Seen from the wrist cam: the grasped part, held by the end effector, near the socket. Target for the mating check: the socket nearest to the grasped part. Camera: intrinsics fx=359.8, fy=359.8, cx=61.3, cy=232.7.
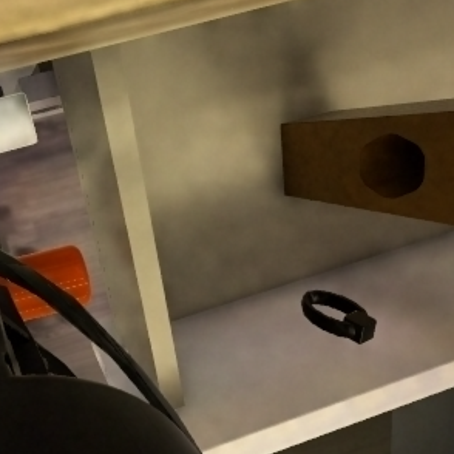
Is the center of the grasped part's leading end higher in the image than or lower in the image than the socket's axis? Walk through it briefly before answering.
Leading end at (85, 273), socket at (389, 166)
Gap along the axis ≈ 164.2 mm
Pushed straight in, it lands at (391, 187)
Its miss has a component of 20.8 px toward the bottom of the picture
Scale that way ≈ 1.97 px/mm
Offset = 20.8 / 1.97 = 10.6 mm
Answer: lower
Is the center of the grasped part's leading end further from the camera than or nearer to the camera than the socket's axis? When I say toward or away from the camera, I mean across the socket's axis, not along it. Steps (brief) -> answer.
Leading end at (85, 273), socket at (389, 166)
Gap along the axis ≈ 164.2 mm
Pushed straight in, it lands at (391, 187)
Its miss has a component of 5.5 px further from the camera
Scale that way ≈ 1.97 px/mm
Offset = 5.5 / 1.97 = 2.8 mm
Answer: further
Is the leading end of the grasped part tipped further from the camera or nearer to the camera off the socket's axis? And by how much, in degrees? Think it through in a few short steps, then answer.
If it were straight, the grasped part would be seen about 83° from end-on
It's seen about 83° from end-on
Its tail end leans 83 - 83 = 0°
Answer: 0 degrees
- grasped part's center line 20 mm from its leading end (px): (43, 283)
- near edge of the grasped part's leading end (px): (88, 273)
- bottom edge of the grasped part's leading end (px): (92, 301)
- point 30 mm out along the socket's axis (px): (336, 181)
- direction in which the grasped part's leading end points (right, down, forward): [0.97, -0.22, 0.08]
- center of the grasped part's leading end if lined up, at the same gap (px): (79, 251)
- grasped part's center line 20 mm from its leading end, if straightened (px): (44, 285)
